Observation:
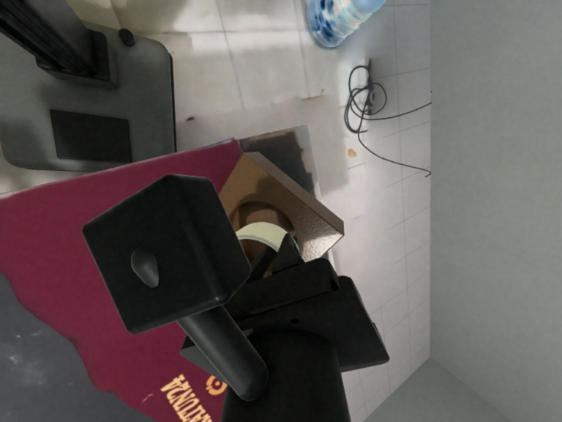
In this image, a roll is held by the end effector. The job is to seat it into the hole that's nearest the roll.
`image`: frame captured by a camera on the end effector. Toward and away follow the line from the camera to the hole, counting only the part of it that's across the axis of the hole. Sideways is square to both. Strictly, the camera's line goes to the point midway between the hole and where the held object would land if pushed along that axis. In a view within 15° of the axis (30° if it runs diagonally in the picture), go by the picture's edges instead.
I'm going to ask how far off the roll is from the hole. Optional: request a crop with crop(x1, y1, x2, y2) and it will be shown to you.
crop(170, 140, 350, 320)
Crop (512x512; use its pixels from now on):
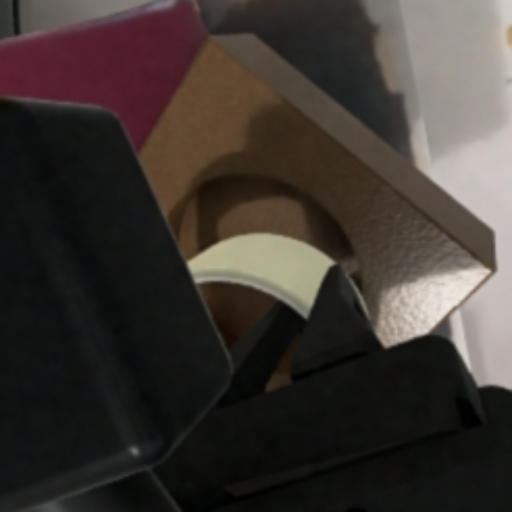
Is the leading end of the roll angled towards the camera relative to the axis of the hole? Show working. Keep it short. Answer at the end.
Leading end at [266, 336]
10 mm back along its center line: [259, 346]
If it were straight, that would be at [257, 349]
The difference has a component of 3.4 px towards the camera
At about 2.1 px/mm, that's 3.4 / 2.1 = 1.6 mm
Its rear end leans asin(1.6 / 10) = 9° that way, so its leading end points away from the camera
Answer: No
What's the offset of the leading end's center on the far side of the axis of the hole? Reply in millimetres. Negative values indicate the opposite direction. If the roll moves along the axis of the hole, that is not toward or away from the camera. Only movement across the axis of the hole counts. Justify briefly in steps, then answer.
Leading end at [266, 336], hole at [254, 279]
Gap along the axis ≈ 9.4 mm
Pushed straight in, it lands at [274, 324]
Its miss has a component of 23.7 px away from the camera
Scale that way ≈ 2.02 px/mm
Offset = 23.7 / 2.02 = 11.7 mm
Answer: 11.7
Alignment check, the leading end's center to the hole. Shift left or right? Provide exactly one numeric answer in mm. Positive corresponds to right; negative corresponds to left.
-18.1
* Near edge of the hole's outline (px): [314, 198]
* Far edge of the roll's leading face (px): [209, 408]
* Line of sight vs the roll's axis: 28 degrees
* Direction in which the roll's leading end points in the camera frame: [0.19, -0.16, 0.97]
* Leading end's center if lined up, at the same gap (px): [245, 289]
